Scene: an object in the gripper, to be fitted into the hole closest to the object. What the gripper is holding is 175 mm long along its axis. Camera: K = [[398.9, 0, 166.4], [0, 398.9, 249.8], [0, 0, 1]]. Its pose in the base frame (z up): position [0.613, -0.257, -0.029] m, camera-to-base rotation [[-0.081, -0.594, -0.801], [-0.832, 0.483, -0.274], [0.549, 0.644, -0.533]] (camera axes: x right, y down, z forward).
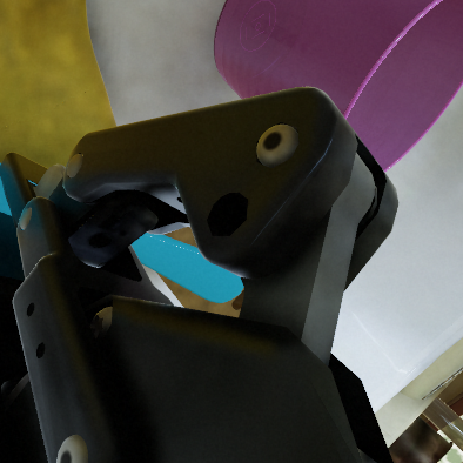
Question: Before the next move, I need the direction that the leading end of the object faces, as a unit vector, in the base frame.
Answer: [-0.74, -0.60, 0.30]
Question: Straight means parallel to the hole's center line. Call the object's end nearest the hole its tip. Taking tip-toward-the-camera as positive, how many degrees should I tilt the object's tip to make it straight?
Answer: -16 degrees
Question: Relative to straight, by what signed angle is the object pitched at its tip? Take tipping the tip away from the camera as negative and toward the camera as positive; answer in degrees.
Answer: +16°
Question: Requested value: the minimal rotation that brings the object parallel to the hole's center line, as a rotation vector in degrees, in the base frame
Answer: [10, -14, -2]
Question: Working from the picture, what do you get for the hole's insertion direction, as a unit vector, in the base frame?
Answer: [-0.80, -0.60, 0.00]
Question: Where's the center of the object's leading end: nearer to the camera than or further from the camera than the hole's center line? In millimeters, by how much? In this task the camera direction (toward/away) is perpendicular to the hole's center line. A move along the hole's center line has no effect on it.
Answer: nearer, 0.5 mm
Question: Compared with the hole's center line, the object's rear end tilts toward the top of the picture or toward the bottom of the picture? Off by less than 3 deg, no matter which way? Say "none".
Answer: up
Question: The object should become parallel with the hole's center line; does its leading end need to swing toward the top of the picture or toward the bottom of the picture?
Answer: up
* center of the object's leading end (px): [238, 290]
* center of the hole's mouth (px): [249, 293]
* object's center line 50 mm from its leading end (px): [167, 258]
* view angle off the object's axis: 42 deg
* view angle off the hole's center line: 23 deg
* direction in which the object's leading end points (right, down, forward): [0.72, 0.34, 0.60]
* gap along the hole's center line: 14.9 mm
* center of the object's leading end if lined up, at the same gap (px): [237, 290]
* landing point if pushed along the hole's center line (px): [249, 293]
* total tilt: 17 deg
